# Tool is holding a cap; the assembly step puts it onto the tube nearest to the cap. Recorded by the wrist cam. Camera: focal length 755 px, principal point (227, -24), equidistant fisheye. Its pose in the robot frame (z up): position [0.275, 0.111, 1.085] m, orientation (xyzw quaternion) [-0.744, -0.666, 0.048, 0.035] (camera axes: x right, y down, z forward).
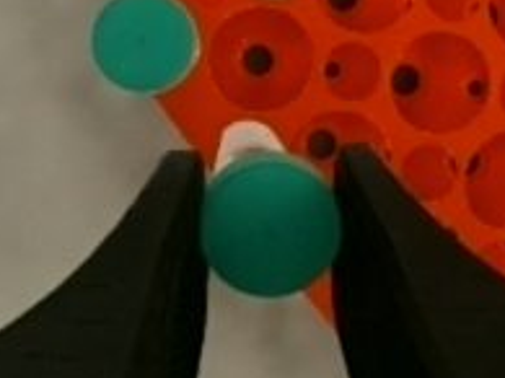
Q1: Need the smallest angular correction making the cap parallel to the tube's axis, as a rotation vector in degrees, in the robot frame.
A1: [0, 0, 0]

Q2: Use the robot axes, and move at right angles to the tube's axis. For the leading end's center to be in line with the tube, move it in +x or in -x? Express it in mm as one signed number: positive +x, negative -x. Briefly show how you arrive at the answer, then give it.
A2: Move right ≈ -1.7 mm, along [0.11, 0.99, 0.00]
Move down in the image ≈ 0.0 mm, along [0.99, -0.11, 0.00]
x: -1.7 × 0.11 + 0.0 × 0.99 = -0.2 mm
Final answer: -0.2

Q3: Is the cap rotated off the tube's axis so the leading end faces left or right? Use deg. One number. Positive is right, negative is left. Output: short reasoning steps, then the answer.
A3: Leading end at (268, 217)
10 mm back along its center line: (270, 231)
If it were straight, that would be at (271, 231)
The difference has a component of 0.3 px left
At about 7.1 px/mm, that's 0.3 / 7.1 = 0.0 mm
Its tail end leans asin(0.0 / 10) = 0° that way
Final answer: 0

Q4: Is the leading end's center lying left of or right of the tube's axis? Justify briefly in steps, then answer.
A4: Leading end at (268, 217), tube at (255, 185)
Gap along the axis ≈ 30.6 mm
Pushed straight on, it lands at (264, 185)
Its miss has a component of 8.9 px right
Scale that way ≈ 5.16 px/mm
Offset = 8.9 / 5.16 = 1.7 mm
Final answer: Right

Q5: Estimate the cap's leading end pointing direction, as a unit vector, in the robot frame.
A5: [0.00, 0.00, -1.00]
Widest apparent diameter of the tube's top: 87 px
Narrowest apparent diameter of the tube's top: 83 px
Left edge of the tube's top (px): (211, 185)
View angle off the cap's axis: 12°
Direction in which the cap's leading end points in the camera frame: [0.03, 0.11, 0.99]
